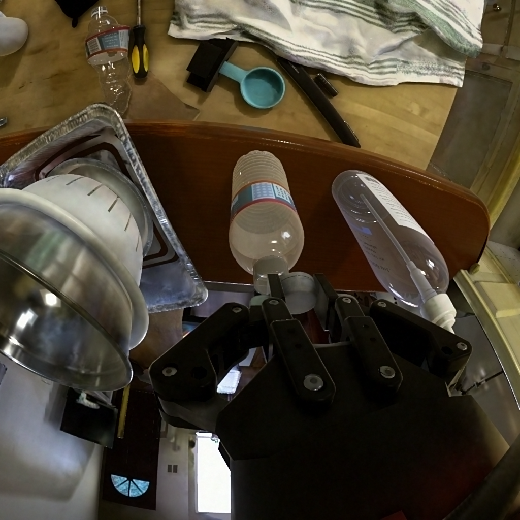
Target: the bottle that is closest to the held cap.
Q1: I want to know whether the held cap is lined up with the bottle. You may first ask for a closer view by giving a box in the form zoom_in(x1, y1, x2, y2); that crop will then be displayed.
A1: zoom_in(230, 220, 360, 350)
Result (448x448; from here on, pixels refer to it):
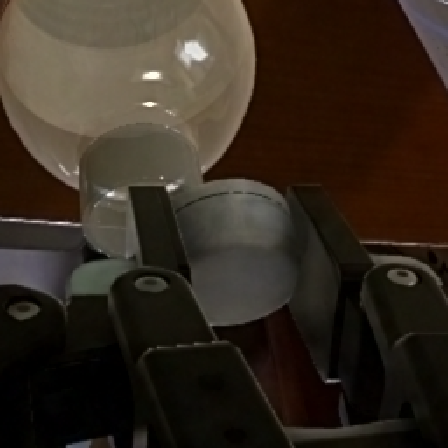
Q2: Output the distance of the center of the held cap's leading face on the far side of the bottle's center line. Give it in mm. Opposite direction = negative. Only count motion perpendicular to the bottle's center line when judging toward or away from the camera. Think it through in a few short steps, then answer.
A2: Leading end at [222, 225], bottle at [145, 221]
Gap along the axis ≈ 8.5 mm
Pushed straight on, it lands at [215, 193]
Its miss has a component of 16.4 px toward the camera
Scale that way ≈ 3.35 px/mm
Offset = 16.4 / 3.35 = 4.9 mm
Answer: -4.9
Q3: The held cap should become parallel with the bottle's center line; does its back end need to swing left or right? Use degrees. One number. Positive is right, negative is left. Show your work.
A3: Leading end at [222, 225]
10 mm back along its center line: [230, 265]
If it were straight, that would be at [230, 265]
The difference has a component of 0.2 px left
At about 5.39 px/mm, that's 0.2 / 5.39 = 0.0 mm
Its back end leans asin(0.0 / 10) = 0° that way
Answer: 0
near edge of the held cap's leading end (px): [217, 177]
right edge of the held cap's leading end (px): [290, 213]
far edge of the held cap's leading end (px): [226, 267]
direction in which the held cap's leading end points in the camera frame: [-0.06, -0.68, 0.73]
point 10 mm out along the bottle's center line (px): [150, 259]
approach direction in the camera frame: [-0.06, -0.68, 0.74]
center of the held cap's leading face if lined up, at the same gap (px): [149, 253]
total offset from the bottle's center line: 15.6 mm
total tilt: 1°
